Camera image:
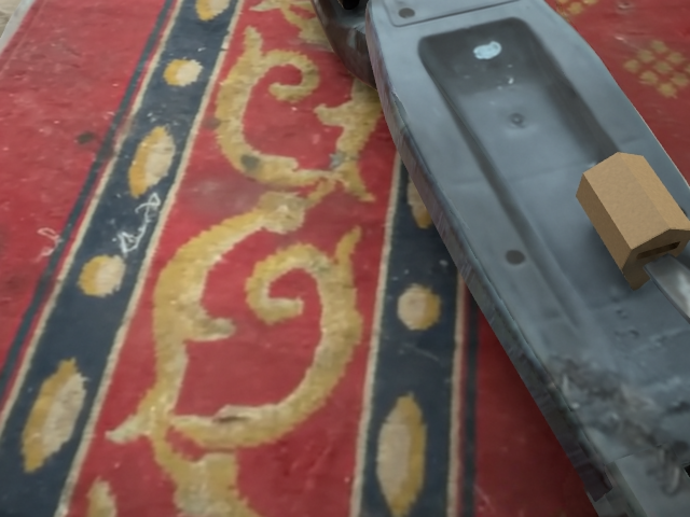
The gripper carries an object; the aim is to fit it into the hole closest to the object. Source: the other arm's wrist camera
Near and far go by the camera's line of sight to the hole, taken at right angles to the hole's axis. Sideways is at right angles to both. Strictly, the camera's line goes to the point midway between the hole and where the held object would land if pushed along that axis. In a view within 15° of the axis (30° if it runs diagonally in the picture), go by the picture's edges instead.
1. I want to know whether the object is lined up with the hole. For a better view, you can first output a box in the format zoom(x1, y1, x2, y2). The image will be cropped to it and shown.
zoom(560, 180, 690, 310)
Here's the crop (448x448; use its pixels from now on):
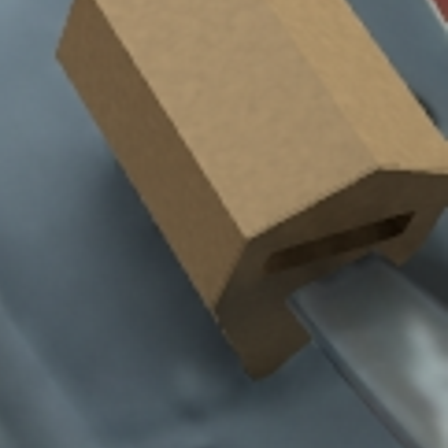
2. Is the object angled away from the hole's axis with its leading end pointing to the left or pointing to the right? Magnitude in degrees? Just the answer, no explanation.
10.4° left
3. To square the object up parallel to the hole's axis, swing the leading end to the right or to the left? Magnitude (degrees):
10.4° right
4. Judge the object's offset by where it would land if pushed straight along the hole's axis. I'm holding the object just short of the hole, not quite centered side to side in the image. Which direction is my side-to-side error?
Leftward.
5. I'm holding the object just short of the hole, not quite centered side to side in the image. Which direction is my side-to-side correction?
Rightward.
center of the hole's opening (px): [336, 244]
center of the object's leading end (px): [330, 274]
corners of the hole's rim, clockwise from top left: [269, 253], [418, 209], [402, 235], [256, 278]
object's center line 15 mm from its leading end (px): [409, 356]
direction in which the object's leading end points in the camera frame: [-0.44, -0.71, 0.54]
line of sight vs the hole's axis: 67.7°
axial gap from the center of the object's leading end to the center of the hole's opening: 0.38 cm
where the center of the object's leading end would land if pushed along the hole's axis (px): [315, 252]
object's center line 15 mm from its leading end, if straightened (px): [389, 366]
